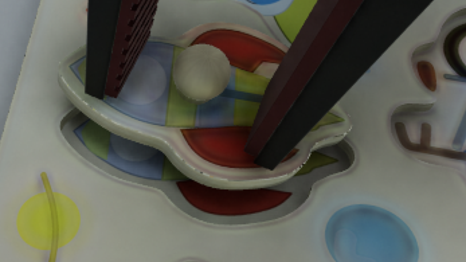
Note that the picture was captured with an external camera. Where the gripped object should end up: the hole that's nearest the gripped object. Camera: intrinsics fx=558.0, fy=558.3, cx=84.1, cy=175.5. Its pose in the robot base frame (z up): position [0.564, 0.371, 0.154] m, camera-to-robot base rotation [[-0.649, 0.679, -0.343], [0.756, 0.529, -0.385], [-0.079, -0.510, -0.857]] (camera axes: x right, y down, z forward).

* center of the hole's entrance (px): (204, 135)
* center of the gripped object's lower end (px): (203, 101)
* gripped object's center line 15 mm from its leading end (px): (220, 62)
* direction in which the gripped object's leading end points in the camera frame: [-0.07, 0.47, 0.88]
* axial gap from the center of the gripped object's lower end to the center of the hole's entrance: 6.3 mm
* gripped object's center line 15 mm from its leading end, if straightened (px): (209, 59)
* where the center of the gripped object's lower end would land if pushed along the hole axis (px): (200, 116)
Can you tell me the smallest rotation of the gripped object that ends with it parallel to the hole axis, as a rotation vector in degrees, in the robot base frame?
[8, 3, 0]
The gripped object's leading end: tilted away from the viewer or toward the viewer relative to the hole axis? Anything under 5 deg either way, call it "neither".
neither
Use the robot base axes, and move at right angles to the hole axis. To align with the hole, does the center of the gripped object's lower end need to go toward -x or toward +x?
+x
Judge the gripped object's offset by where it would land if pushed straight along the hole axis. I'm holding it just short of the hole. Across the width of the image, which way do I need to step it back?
To the right.
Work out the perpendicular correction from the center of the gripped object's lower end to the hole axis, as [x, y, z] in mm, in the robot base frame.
[4.3, 4.1, 0.0]
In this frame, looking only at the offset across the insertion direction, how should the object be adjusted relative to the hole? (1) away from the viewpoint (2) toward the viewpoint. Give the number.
2
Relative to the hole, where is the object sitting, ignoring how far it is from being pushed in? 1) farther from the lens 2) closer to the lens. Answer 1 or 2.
1
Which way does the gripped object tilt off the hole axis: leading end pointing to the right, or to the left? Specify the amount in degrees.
left, 9 deg
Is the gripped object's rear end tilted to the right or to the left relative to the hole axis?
right
